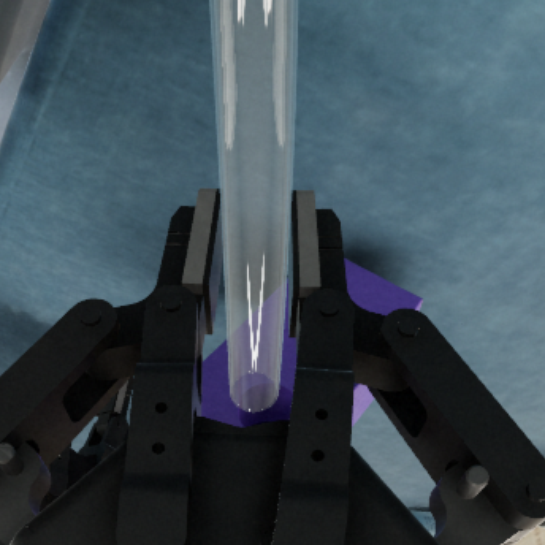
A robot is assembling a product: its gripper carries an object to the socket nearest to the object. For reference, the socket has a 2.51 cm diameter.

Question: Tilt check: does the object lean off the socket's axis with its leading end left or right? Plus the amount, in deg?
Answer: Left, 1 deg
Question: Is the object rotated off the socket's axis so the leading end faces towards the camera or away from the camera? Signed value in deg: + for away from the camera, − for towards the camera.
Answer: 0
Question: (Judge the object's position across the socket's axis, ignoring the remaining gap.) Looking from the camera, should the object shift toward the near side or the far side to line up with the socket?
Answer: Near side
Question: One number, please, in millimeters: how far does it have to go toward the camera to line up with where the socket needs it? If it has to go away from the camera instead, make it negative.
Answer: +4.9 mm
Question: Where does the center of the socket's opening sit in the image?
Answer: (268, 408)
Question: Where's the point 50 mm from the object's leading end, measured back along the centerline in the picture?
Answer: (255, 322)
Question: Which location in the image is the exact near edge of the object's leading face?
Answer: (253, 412)
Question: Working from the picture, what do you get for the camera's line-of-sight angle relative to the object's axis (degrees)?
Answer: 29 deg
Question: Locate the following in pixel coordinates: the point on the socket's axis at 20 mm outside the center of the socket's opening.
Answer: (268, 385)
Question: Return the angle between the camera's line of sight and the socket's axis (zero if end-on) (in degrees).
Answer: 27 deg
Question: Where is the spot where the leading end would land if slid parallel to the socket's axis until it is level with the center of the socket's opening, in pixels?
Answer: (254, 398)
